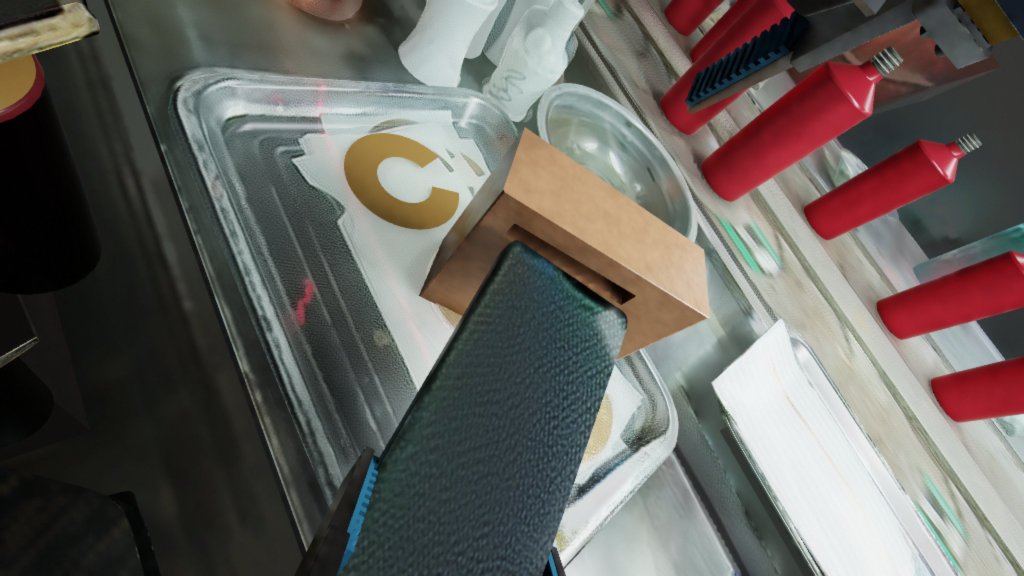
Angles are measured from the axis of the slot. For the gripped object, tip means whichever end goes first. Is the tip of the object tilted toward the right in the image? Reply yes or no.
yes
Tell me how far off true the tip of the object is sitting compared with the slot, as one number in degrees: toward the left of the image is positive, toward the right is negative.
-13.2°
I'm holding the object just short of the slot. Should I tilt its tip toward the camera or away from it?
Away from the camera.
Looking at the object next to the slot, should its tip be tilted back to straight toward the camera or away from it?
Its tip should be tilted back away from the camera.
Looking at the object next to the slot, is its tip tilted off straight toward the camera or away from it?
Its tip is tilted off toward the camera.
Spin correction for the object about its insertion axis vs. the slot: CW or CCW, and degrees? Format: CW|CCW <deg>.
CW 2.5
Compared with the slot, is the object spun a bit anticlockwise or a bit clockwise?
anticlockwise
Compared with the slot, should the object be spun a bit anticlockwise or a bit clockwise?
clockwise
